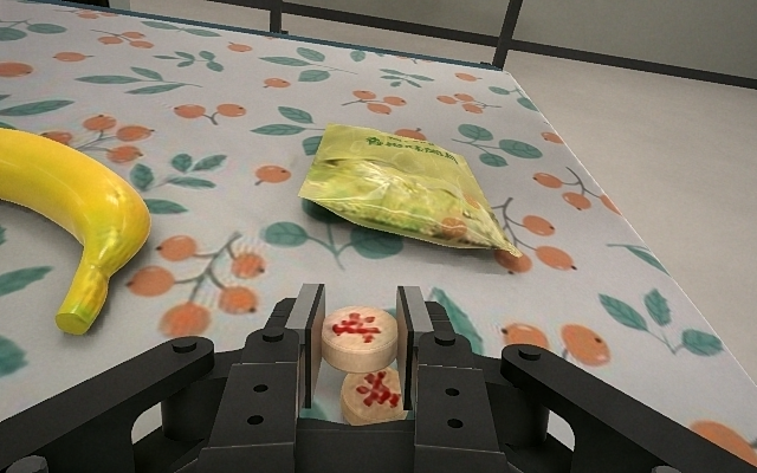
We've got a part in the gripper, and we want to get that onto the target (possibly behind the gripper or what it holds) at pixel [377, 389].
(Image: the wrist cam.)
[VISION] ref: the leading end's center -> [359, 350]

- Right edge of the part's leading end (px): [398, 354]
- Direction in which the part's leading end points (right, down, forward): [-0.03, 0.91, 0.41]
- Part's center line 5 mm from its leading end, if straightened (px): [361, 339]
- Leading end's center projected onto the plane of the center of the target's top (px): [350, 396]
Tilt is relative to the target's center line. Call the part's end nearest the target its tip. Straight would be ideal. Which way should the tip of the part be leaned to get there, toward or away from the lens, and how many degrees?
Away from the lens, 10°
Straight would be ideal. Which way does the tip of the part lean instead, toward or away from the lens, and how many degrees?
Toward the lens, 10°
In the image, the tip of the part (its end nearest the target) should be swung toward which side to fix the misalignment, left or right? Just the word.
left
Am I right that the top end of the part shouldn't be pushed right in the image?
No
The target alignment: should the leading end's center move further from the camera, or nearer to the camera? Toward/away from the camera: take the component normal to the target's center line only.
Further
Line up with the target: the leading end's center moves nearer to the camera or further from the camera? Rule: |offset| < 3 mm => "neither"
Further
